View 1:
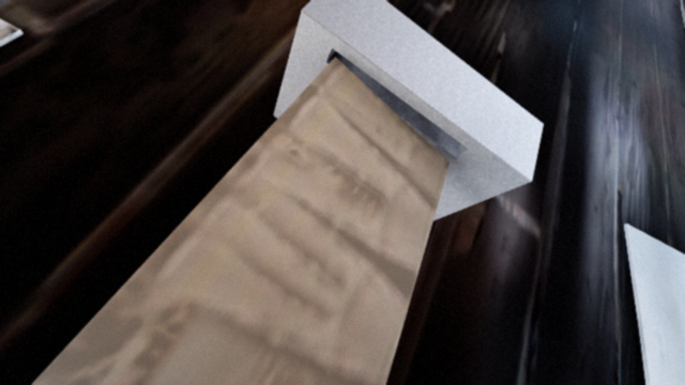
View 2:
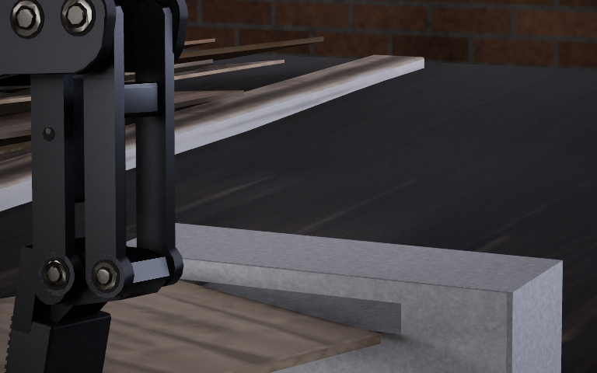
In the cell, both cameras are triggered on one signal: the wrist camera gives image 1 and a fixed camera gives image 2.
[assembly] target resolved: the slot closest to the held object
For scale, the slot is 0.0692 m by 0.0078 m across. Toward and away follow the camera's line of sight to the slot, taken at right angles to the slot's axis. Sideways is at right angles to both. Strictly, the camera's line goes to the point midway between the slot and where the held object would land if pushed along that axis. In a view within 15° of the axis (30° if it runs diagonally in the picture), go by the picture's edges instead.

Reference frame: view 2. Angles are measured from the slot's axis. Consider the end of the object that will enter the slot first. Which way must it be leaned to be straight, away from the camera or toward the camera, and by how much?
Toward the camera, 3.7°
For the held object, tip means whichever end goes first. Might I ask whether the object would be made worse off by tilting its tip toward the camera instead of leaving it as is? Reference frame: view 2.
No
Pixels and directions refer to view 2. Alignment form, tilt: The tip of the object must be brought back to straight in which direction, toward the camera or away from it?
The tip must be brought back 3.7° toward the camera.
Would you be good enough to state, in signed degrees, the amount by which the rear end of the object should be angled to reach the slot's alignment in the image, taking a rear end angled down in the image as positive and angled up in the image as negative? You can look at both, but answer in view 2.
+7.2°
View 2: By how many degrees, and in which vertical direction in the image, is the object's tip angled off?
7.2° down
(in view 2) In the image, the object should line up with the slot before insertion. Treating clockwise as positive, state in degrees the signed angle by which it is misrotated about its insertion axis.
+7.5°
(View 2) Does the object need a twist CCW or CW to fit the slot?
It needs a 7.5° twist CCW.
